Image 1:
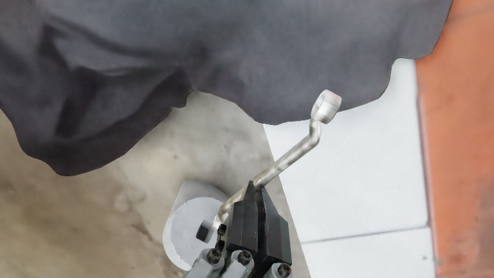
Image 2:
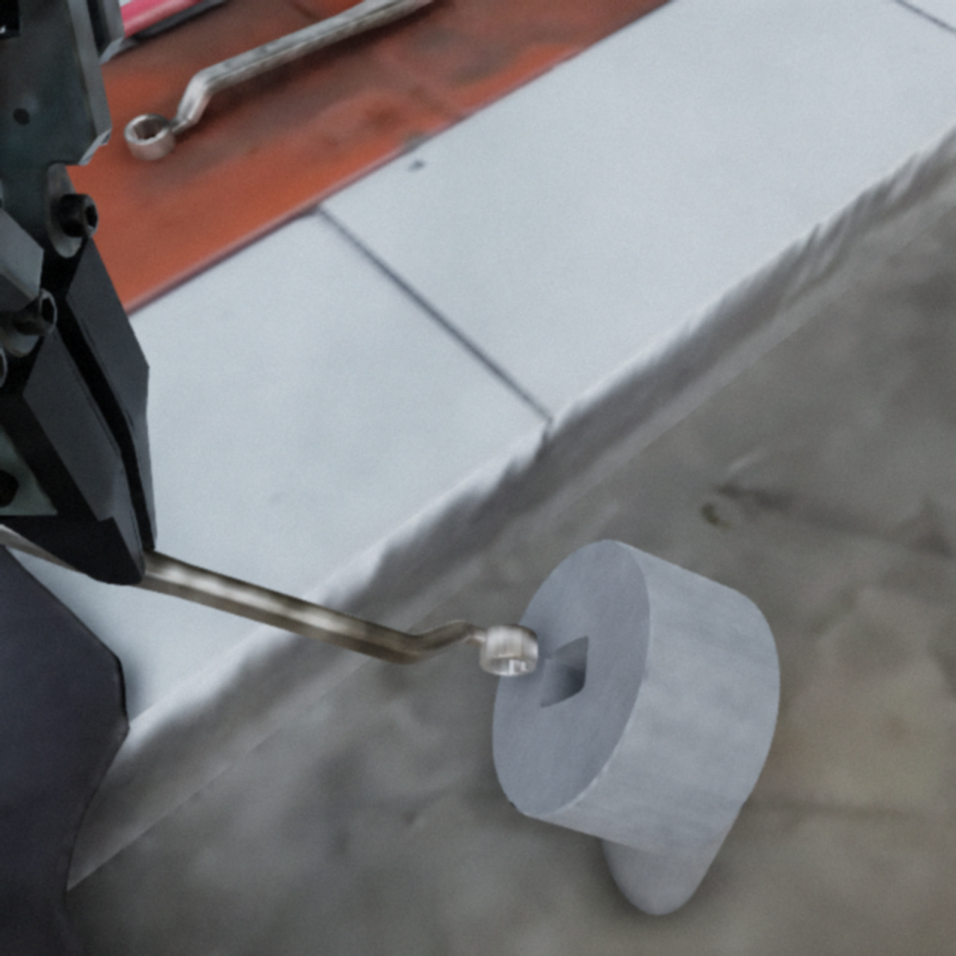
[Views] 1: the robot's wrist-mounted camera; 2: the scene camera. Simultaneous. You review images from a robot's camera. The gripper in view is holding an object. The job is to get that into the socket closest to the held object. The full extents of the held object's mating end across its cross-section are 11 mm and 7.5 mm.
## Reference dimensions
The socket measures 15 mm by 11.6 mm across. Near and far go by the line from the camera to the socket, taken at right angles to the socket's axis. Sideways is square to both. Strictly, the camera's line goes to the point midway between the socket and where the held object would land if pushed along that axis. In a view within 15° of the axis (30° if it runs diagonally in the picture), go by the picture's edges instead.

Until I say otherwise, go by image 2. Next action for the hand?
Swing the object's back end 3 degrees toward the top of the picture and 4 degrees nearer to the camera, pivoting on its leading end. Move the object 8 mm nearer to the camera. Then push it straight in.
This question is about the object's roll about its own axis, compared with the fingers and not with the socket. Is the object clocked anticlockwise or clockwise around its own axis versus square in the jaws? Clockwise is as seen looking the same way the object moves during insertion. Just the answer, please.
clockwise
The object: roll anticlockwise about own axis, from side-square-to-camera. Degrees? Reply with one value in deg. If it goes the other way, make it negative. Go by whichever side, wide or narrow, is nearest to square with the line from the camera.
26
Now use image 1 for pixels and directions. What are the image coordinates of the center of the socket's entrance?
[205, 231]
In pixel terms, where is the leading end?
[215, 225]
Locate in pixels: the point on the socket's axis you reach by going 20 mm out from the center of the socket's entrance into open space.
[214, 227]
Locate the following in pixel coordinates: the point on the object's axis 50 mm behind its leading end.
[242, 205]
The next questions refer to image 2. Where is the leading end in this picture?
[535, 656]
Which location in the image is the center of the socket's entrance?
[564, 672]
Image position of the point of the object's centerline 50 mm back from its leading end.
[288, 581]
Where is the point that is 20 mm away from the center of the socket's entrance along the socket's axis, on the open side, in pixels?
[471, 638]
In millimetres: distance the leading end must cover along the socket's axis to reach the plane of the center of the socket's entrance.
2 mm
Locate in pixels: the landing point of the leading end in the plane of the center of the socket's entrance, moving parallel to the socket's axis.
[545, 660]
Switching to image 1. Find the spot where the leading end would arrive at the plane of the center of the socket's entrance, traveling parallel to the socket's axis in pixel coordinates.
[214, 225]
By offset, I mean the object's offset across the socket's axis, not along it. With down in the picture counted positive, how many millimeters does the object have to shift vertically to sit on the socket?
1 mm
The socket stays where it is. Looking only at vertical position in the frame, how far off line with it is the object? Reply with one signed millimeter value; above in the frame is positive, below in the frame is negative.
+1 mm
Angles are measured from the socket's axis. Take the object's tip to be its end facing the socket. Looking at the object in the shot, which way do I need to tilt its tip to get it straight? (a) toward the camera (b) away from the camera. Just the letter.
b
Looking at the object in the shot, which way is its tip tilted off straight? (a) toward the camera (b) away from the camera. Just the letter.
a
